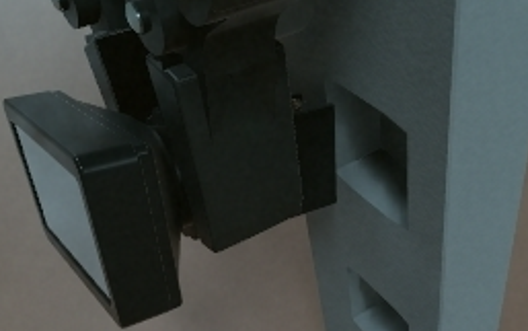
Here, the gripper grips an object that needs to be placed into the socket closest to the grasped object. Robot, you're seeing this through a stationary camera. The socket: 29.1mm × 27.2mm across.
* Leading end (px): [303, 141]
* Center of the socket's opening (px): [366, 154]
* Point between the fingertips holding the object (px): [217, 204]
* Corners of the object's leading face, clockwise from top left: [269, 82], [335, 103], [337, 203], [277, 172]
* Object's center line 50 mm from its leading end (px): [101, 196]
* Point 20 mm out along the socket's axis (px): [291, 193]
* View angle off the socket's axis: 63 degrees
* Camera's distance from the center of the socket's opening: 14.2 cm
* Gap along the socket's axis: 5.7 mm
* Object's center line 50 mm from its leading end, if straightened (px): [113, 235]
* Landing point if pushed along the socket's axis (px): [322, 132]
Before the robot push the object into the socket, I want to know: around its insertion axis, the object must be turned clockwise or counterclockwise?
Clockwise
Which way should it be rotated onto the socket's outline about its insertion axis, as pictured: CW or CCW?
CW
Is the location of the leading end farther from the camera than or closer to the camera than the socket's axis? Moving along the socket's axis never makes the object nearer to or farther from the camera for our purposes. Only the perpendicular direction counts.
Farther
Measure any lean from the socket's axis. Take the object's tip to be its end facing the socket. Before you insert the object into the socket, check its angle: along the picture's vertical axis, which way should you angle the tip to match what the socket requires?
Up
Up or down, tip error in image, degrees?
Down 9°
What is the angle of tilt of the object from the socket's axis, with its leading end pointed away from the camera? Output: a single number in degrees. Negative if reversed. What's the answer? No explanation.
10
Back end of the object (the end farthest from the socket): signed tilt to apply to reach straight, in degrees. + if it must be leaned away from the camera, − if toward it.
10°
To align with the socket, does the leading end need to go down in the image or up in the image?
Down
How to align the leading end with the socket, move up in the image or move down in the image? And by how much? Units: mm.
Down, 9.1 mm
